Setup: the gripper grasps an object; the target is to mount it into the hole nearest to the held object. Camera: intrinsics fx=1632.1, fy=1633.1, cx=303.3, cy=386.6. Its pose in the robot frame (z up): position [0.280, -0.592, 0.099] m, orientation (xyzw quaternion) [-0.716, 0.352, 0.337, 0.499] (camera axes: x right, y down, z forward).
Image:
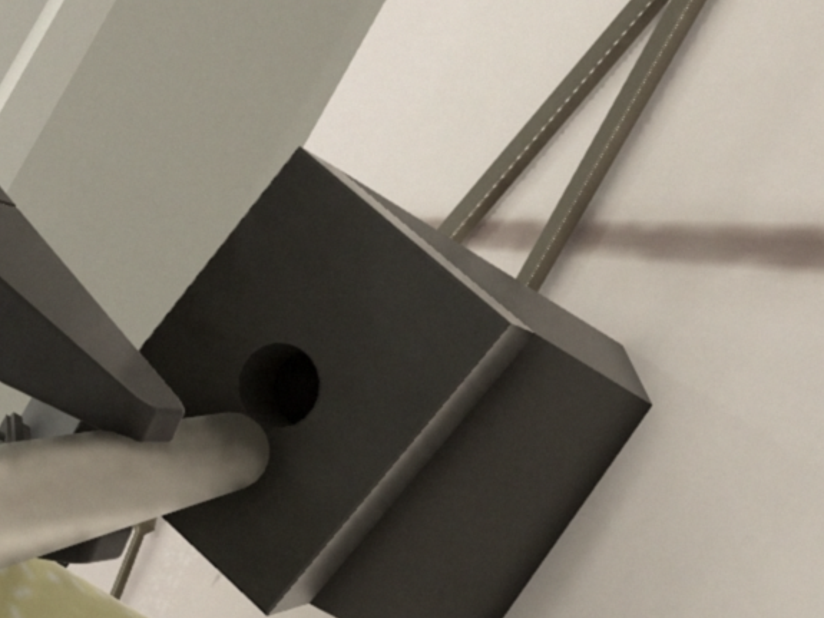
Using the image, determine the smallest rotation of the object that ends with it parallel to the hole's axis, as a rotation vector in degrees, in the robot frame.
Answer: [-6, 0, 0]
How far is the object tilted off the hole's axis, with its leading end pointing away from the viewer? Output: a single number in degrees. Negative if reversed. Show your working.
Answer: If it were straight, the object would be seen about 20° from end-on
It's seen about 15° from end-on
Its back end leans 20 - 15 = 5° toward the viewer, so its leading end points away from the viewer
Answer: 5
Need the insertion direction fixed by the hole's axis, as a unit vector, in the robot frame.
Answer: [0.00, 0.85, -0.53]
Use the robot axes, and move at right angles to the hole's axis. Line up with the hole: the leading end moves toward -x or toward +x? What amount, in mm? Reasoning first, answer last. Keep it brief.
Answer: Move toward the bottom of the picture ≈ -8.3 mm, along [-0.87, -0.26, -0.42]
Move away from the viewer ≈ -3.5 mm, along [-0.50, 0.46, 0.74]
x: -8.3 × -0.87 + -3.5 × -0.5 = 9.0 mm
Answer: 9.0 mm +x
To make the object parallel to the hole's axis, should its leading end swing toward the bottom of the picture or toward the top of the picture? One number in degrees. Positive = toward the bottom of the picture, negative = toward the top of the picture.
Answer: 3
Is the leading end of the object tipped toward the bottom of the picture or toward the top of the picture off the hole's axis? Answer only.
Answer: up
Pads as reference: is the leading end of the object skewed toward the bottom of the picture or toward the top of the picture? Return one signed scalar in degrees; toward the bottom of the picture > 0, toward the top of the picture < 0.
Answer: 0
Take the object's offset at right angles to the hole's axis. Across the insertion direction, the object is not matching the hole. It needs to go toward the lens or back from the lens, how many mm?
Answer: Toward the lens, 3.5 mm.
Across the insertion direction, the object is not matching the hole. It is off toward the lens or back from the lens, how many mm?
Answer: Back from the lens, 3.5 mm.
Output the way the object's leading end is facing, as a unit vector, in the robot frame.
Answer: [-0.01, 0.90, -0.43]
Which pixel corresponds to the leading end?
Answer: (233, 450)
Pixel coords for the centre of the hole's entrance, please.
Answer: (278, 385)
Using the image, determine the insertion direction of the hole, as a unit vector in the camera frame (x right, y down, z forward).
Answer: [0.30, 0.04, 0.95]
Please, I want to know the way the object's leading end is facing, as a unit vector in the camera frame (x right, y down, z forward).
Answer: [0.20, -0.02, 0.98]
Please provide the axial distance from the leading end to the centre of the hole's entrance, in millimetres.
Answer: 5.4
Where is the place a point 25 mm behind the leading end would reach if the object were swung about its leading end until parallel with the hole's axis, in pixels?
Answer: (154, 450)
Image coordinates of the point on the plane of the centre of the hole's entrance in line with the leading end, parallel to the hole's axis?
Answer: (248, 450)
